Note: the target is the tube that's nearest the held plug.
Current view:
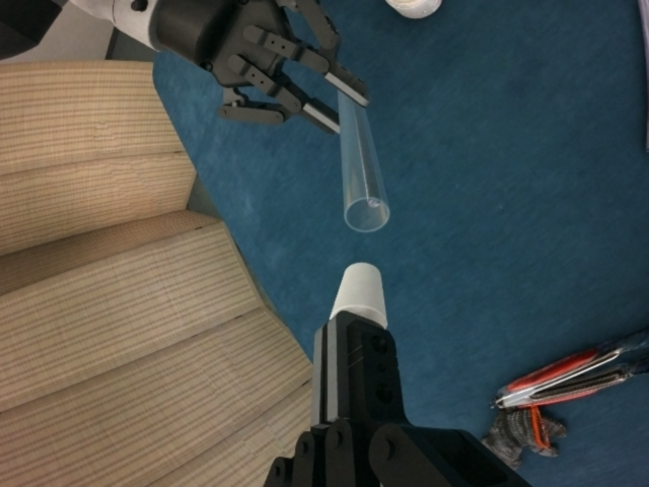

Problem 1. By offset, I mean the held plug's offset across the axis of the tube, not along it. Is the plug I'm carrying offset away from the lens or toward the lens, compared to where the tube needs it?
It's offset away from the lens.
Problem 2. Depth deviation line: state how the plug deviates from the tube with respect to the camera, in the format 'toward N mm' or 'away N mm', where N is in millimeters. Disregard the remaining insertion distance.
away 9 mm
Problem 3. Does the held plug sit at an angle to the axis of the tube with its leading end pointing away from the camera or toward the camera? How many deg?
Away, 6.2°
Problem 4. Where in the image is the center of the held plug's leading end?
[362, 275]
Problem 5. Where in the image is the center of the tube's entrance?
[367, 215]
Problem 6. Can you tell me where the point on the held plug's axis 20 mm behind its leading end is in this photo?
[359, 312]
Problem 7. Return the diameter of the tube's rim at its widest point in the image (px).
41 px
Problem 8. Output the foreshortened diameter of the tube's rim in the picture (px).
31 px
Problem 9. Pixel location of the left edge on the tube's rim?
[346, 218]
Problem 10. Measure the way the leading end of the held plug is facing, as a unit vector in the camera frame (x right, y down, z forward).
[0.15, -0.62, 0.77]
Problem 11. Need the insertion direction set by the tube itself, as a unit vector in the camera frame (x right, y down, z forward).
[0.02, -0.70, 0.72]
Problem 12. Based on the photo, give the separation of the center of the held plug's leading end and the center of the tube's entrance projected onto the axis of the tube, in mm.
27 mm
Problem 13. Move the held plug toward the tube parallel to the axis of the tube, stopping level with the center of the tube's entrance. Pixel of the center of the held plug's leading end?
[358, 230]
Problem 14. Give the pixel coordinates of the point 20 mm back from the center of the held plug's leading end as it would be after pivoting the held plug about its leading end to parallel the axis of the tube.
[365, 315]
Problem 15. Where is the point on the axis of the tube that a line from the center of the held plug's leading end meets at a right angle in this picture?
[372, 260]
